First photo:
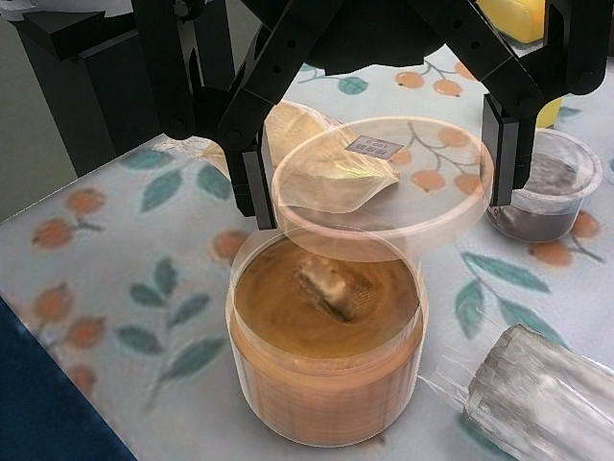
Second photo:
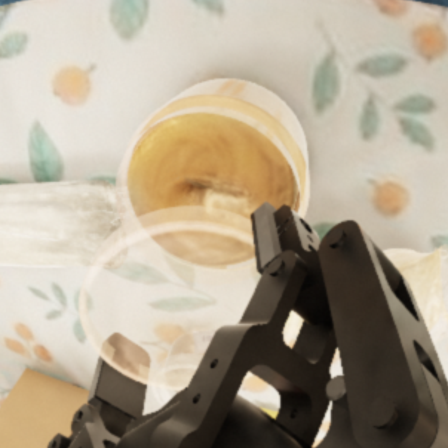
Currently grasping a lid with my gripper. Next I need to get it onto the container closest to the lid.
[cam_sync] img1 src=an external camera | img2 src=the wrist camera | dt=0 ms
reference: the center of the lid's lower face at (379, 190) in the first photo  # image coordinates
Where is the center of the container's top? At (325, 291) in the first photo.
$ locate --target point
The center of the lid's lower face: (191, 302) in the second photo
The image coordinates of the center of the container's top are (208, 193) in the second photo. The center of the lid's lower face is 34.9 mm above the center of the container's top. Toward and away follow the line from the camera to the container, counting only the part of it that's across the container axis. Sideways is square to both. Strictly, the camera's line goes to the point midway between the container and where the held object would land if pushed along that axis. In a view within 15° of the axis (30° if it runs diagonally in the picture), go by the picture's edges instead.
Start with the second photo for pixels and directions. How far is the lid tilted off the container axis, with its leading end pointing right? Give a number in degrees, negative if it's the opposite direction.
-13
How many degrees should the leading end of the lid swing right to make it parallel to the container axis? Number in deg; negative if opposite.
13
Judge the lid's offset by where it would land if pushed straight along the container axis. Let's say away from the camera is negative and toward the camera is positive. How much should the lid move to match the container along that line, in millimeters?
+28 mm
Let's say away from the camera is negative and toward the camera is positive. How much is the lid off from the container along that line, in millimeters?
-28 mm
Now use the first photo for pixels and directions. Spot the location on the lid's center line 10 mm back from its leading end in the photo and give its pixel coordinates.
(377, 168)
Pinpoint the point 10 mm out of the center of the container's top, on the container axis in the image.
(325, 276)
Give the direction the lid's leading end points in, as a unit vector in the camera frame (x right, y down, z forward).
[0.17, 0.78, 0.60]
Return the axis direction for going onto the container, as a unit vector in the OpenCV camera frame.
[0.03, 0.67, 0.74]
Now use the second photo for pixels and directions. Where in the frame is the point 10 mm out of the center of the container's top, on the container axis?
(203, 203)
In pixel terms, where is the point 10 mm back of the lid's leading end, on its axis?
(191, 319)
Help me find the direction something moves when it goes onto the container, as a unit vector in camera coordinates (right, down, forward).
[0.17, -0.52, 0.84]
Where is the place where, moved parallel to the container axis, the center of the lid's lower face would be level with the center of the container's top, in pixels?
(208, 255)
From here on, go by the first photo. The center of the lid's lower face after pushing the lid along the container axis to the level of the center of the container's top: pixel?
(375, 250)
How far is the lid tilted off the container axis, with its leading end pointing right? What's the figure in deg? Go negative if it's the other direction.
9
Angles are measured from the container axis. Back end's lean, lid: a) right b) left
b
